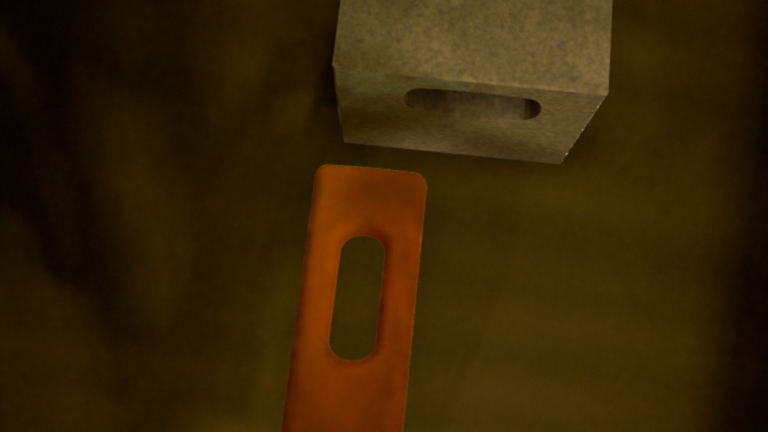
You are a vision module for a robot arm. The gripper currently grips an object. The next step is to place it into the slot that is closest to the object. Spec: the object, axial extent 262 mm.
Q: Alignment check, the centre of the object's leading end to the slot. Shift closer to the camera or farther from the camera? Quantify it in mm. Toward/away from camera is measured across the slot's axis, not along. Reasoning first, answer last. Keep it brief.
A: Leading end at (371, 171), slot at (472, 104)
Gap along the axis ≈ 16.8 mm
Pushed straight in, it lands at (380, 93)
Its miss has a component of 1.6 px closer to the camera
Scale that way ≈ 1.83 px/mm
Offset = 1.6 / 1.83 = 0.9 mm
Final answer: 0.9 mm farther
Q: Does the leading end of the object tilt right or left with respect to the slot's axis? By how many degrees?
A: 1° left
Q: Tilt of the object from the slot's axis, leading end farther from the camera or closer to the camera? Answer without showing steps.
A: farther
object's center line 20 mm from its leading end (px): (361, 258)
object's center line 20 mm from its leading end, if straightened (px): (360, 267)
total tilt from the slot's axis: 16°
